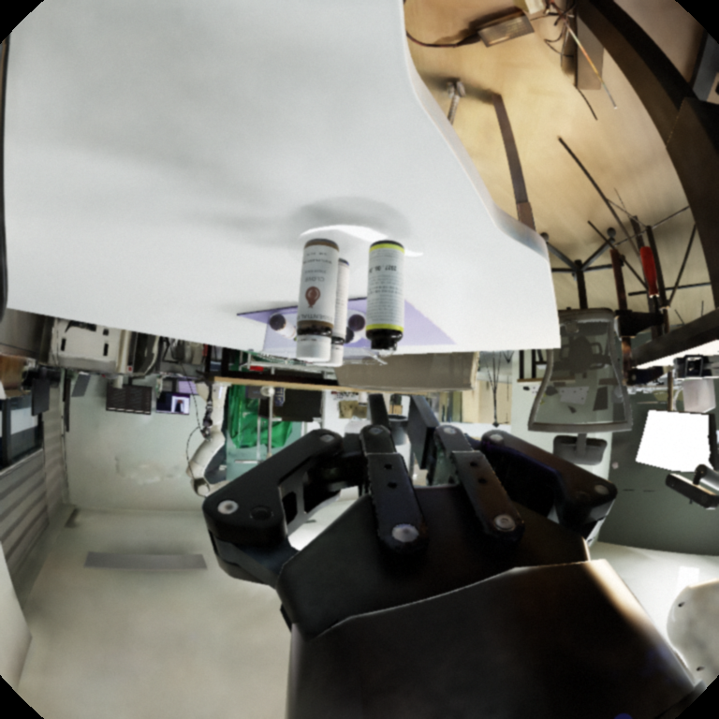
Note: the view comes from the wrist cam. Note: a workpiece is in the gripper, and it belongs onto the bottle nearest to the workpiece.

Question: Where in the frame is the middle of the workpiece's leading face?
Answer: [392, 416]

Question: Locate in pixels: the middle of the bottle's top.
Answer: [383, 350]

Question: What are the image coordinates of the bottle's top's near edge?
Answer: [383, 348]

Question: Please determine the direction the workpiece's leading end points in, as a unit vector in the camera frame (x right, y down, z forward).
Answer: [0.05, -1.00, 0.00]

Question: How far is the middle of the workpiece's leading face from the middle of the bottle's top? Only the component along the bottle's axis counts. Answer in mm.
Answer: 39.6 mm

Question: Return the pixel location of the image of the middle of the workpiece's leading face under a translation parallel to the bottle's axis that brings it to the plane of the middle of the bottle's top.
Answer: [395, 345]

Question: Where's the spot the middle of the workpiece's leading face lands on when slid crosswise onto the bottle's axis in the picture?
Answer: [380, 414]

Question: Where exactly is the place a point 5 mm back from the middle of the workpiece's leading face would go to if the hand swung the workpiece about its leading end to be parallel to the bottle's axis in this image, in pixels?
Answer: [391, 426]

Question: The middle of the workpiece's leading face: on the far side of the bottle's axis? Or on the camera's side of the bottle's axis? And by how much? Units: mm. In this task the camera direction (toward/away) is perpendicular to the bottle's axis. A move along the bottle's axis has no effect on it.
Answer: Unclear from this view: probably between 25.0 mm to the camera's side and 7.0 mm to the camera's side. I'd look again from closer, or from another side.

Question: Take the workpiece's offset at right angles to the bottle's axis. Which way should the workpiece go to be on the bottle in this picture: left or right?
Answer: left

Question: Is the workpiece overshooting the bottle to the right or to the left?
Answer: right

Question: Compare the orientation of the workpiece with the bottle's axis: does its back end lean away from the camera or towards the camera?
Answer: Away

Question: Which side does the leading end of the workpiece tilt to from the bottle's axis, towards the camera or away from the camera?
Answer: Towards
